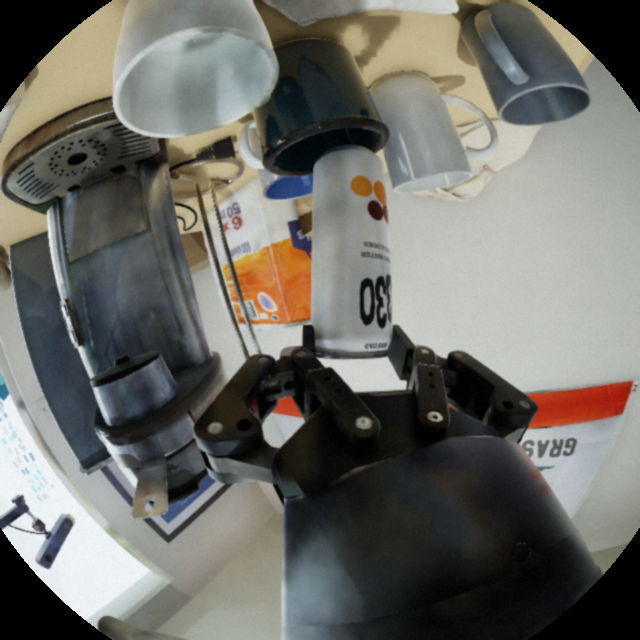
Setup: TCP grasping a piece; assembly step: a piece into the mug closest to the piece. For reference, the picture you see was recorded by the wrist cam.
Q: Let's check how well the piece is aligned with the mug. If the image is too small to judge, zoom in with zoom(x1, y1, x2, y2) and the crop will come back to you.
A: zoom(170, 40, 530, 400)
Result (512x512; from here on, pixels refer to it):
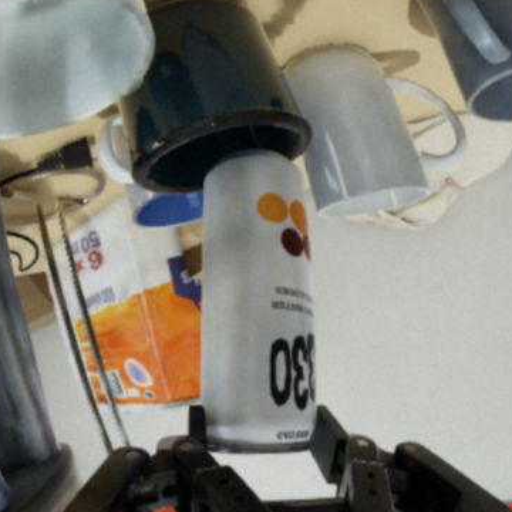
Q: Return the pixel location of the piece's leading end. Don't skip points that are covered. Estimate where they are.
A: [253, 173]
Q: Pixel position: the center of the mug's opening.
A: [223, 161]
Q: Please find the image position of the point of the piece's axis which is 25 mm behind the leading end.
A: [255, 210]
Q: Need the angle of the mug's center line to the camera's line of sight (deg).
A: 69.0°
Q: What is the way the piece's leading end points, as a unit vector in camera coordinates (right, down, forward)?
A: [-0.01, -1.00, 0.06]
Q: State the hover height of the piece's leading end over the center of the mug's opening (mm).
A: 12 mm
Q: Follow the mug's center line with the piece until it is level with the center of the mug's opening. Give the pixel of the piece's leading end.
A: [247, 154]
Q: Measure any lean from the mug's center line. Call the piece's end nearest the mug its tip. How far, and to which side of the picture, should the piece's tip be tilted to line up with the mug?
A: 10.7° to the left
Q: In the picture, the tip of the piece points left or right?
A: right
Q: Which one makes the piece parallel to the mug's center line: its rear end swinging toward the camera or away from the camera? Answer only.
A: Away
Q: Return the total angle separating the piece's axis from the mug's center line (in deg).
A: 22.3°
